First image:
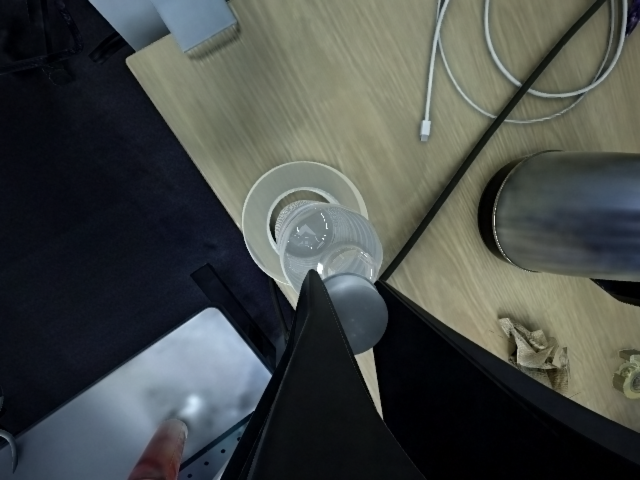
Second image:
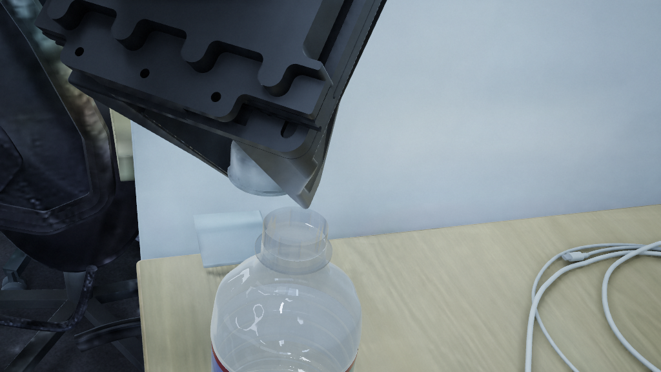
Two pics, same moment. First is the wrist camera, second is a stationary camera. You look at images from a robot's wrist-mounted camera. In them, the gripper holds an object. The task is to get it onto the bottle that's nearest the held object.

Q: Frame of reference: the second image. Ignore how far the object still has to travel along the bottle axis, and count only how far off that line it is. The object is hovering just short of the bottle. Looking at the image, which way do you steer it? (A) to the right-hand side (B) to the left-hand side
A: A

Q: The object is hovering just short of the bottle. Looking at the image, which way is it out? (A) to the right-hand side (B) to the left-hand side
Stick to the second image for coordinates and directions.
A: B

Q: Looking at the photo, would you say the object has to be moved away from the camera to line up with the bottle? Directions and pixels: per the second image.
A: Yes

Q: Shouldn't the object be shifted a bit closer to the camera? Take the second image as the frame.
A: No

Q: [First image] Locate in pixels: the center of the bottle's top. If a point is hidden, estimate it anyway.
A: (353, 276)

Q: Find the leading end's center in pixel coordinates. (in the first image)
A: (343, 307)

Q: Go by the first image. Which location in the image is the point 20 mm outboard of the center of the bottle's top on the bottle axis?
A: (368, 291)

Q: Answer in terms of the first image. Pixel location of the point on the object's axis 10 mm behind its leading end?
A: (351, 319)

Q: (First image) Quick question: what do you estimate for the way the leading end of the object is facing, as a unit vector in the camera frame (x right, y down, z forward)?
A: [-0.18, -0.19, 0.97]

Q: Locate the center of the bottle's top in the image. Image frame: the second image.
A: (296, 224)

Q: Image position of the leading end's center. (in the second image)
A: (268, 173)

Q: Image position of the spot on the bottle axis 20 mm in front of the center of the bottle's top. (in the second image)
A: (299, 180)

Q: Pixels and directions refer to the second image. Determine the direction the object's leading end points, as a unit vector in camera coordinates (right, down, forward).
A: [-0.09, 0.82, 0.57]

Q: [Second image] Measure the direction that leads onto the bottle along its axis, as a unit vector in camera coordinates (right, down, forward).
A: [-0.10, 0.84, 0.54]

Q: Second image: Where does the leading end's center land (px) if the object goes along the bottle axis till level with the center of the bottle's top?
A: (265, 225)

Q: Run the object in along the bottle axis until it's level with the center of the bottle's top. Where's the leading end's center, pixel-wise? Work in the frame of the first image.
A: (331, 288)
